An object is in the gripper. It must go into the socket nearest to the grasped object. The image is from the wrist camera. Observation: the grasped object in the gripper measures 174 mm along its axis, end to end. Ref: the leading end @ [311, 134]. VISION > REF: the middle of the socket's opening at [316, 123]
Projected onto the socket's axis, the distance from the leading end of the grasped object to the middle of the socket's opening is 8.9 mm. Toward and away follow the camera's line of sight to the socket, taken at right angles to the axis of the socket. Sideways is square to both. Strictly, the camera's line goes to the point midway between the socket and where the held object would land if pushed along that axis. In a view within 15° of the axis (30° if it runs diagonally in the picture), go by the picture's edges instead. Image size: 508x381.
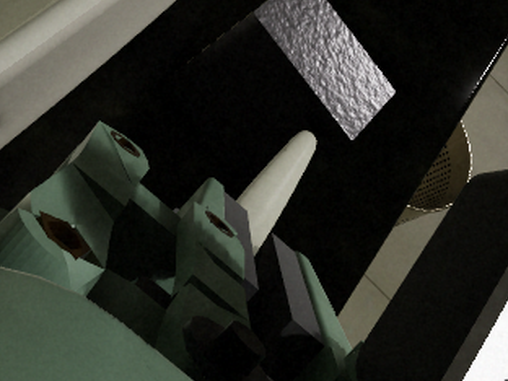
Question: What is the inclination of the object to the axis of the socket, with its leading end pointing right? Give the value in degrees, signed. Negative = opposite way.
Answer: -6
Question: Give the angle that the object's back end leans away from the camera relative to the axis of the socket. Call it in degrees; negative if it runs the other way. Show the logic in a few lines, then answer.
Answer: Leading end at [311, 134]
30 mm back along its center line: [266, 196]
If it were straight, that would be at [252, 195]
The difference has a component of 8.0 px towards the camera
At about 1.92 px/mm, that's 8.0 / 1.92 = 4.2 mm
Its back end leans asin(4.2 / 30) = 8° that way, so its leading end points away from the camera
Answer: -8
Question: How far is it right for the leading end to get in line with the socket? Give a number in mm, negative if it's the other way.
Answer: -1.1
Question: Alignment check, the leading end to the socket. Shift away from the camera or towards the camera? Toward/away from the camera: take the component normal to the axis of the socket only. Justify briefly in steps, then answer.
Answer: Leading end at [311, 134], socket at [316, 123]
Gap along the axis ≈ 8.9 mm
Pushed straight in, it lands at [326, 117]
Its miss has a component of 11.5 px towards the camera
Scale that way ≈ 2.05 px/mm
Offset = 11.5 / 2.05 = 5.6 mm
Answer: Away
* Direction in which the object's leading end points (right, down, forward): [0.48, -0.54, 0.69]
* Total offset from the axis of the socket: 5.7 mm
